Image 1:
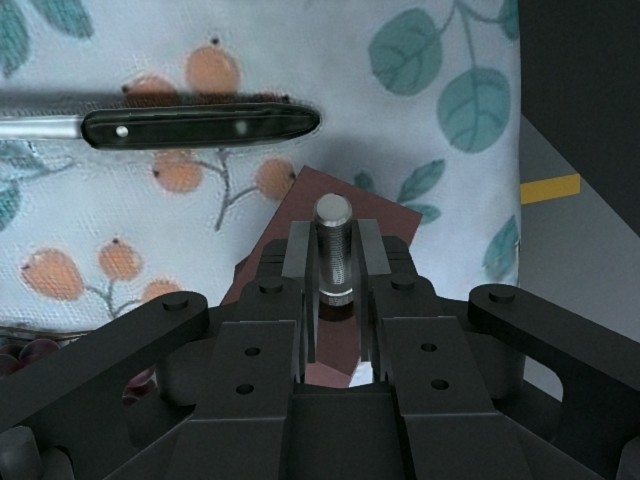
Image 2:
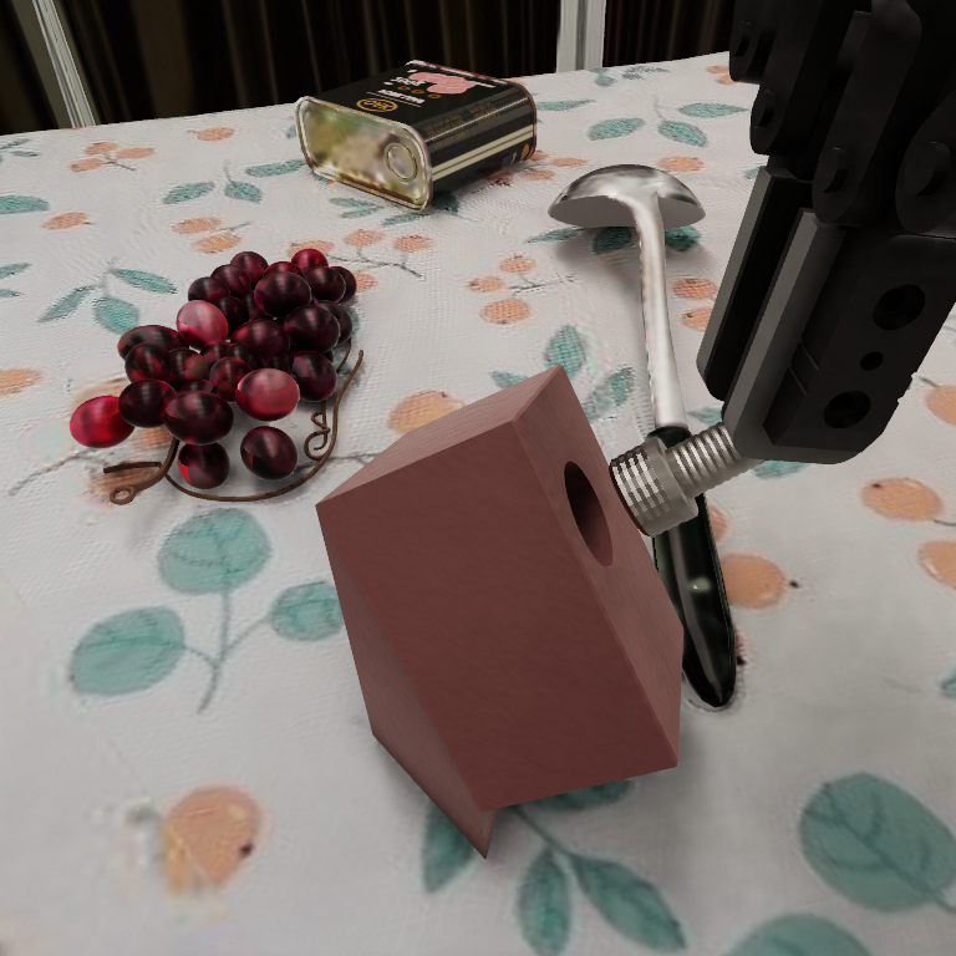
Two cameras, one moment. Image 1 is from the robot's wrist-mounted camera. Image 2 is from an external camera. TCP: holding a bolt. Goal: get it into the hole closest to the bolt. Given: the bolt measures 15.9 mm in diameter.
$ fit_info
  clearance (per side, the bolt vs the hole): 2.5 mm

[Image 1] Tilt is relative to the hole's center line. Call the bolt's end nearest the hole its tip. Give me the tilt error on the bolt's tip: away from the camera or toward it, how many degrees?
Away from the camera, 4.7°
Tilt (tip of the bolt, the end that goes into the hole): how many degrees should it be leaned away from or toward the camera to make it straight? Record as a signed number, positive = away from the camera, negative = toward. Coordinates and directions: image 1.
-4.7°
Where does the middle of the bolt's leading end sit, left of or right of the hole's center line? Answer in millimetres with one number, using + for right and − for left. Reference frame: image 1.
0.6
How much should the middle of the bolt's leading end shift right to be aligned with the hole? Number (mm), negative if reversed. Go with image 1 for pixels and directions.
-0.6
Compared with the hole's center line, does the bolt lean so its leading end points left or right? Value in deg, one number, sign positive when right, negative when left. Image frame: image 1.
5.7
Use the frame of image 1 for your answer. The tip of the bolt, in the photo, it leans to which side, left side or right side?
right
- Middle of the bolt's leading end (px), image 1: (336, 283)
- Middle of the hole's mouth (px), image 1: (333, 292)
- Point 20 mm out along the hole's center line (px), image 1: (338, 265)
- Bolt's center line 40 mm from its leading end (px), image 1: (333, 225)
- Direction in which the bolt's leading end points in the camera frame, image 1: [0.05, 0.44, 0.89]
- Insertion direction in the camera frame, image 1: [-0.07, 0.50, 0.86]
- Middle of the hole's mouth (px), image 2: (589, 513)
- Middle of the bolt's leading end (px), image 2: (628, 500)
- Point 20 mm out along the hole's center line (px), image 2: (693, 475)
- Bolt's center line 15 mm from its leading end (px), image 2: (704, 461)
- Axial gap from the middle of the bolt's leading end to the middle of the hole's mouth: 7.8 mm
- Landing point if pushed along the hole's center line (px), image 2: (588, 514)
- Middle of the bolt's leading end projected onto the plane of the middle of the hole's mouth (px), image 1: (334, 293)
